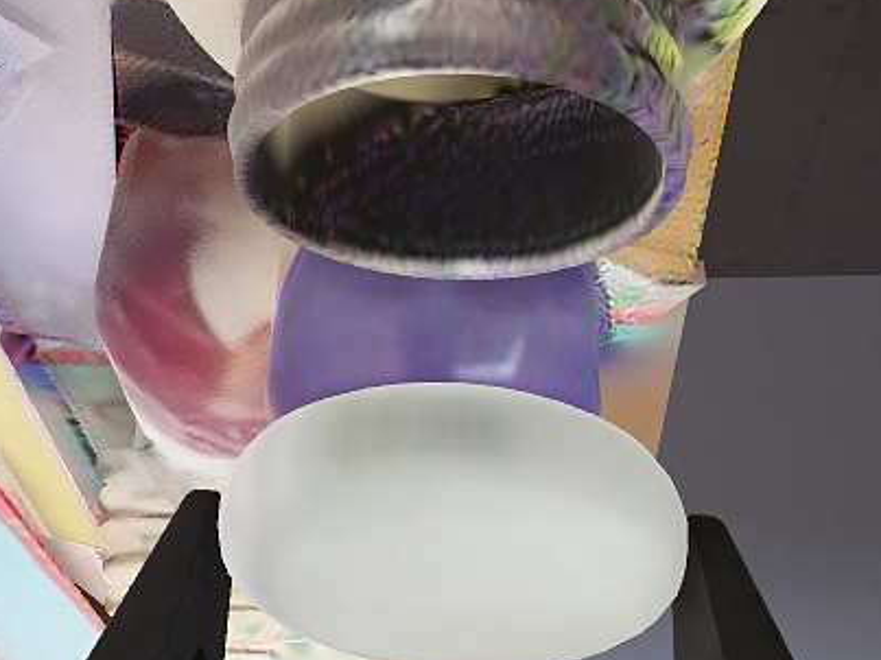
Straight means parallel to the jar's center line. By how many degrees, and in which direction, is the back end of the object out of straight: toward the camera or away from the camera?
12°, toward the camera

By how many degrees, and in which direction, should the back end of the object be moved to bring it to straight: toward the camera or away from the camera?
12°, away from the camera

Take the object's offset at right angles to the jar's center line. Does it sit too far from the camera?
Yes.

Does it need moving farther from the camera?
No.

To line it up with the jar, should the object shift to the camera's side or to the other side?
the camera's side
